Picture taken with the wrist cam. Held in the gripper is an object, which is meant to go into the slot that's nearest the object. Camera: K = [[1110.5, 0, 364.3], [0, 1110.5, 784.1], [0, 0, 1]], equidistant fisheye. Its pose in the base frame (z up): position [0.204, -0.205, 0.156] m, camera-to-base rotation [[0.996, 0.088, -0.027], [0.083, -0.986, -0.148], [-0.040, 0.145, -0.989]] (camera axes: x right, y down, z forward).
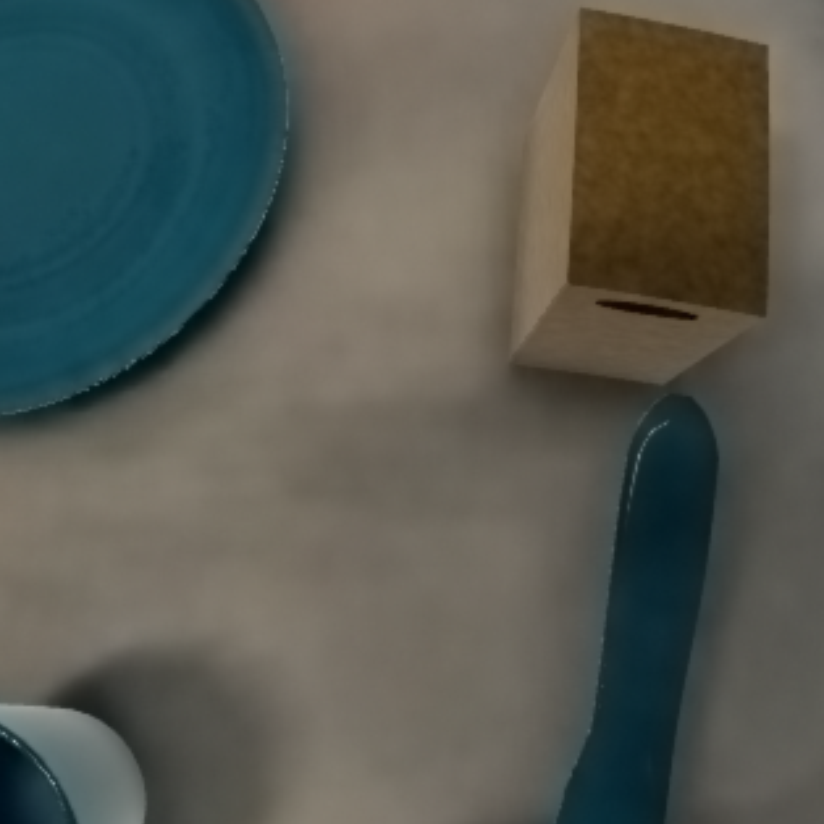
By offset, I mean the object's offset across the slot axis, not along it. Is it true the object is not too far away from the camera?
No
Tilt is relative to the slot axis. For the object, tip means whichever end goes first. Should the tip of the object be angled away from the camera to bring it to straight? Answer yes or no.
yes
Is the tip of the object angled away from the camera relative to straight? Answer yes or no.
no
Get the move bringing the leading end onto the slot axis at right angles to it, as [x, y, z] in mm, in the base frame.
[-5.7, 0.0, 3.0]
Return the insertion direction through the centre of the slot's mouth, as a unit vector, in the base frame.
[0.00, 1.00, 0.00]
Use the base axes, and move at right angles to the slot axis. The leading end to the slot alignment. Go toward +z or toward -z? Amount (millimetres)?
3.0 mm +z
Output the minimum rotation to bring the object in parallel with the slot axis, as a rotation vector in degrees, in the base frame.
[-11, 0, 0]
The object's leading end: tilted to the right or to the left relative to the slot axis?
right
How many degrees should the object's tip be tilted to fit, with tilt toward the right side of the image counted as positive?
-3°
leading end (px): (680, 395)
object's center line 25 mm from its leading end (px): (658, 578)
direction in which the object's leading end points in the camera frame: [0.08, -0.94, -0.33]
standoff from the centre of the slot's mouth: 10.3 mm
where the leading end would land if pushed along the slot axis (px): (684, 321)
